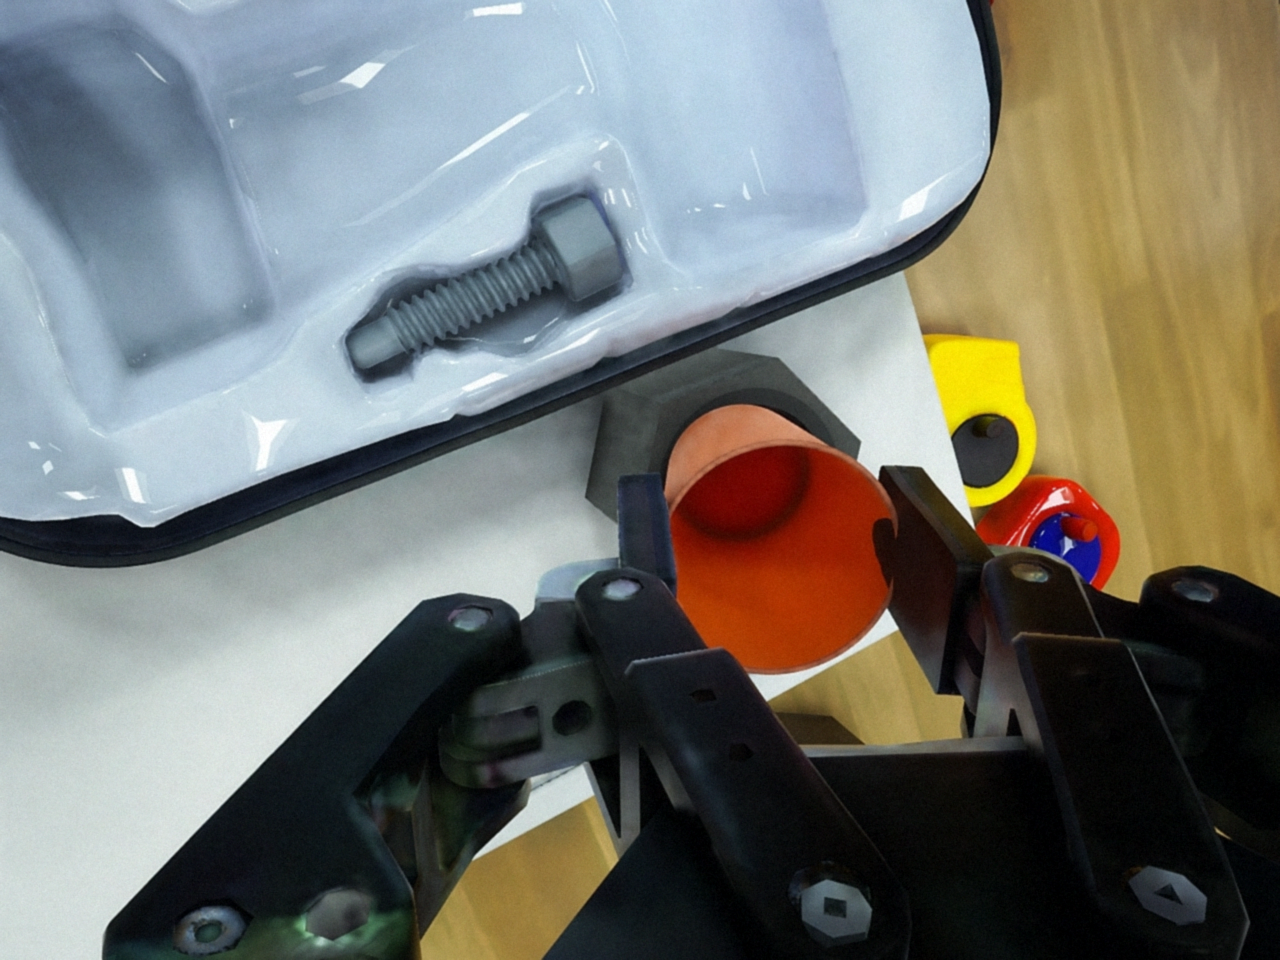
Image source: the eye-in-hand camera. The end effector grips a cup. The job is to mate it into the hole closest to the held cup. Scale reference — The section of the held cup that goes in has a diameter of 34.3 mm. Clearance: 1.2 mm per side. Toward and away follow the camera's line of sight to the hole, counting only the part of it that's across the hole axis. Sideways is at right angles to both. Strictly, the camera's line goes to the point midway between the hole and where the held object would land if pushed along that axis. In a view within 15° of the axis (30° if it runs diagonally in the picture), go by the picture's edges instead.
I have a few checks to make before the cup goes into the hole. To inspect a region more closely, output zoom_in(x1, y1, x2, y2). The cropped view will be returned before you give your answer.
zoom_in(500, 210, 940, 650)
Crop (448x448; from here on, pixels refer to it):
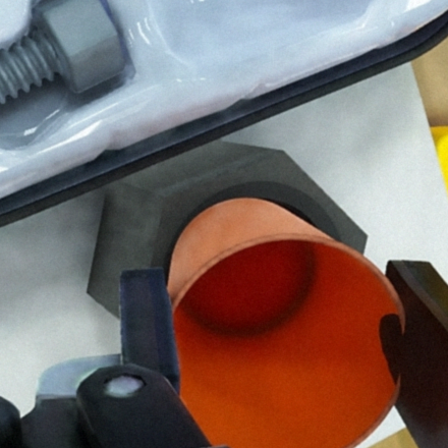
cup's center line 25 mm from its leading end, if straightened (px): (295,290)
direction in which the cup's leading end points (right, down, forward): [-0.04, -0.29, 0.96]
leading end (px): (241,267)
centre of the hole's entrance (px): (255,281)
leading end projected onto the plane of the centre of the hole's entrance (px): (229,261)
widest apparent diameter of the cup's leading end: 145 px
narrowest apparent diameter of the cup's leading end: 136 px
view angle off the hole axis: 26.6°
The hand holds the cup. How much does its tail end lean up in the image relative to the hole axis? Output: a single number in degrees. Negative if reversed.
-11.6
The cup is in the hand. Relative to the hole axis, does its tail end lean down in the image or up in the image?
down
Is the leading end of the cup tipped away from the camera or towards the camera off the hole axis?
away
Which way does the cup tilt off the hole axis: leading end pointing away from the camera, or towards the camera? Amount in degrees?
11.5° away
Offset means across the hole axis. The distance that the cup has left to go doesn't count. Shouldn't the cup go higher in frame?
No
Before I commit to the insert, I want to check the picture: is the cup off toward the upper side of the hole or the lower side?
It's off toward the upper side in the picture.
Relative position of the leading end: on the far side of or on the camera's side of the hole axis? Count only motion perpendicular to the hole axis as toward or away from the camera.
camera's side
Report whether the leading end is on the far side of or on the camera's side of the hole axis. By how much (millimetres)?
7.7 mm to the camera's side
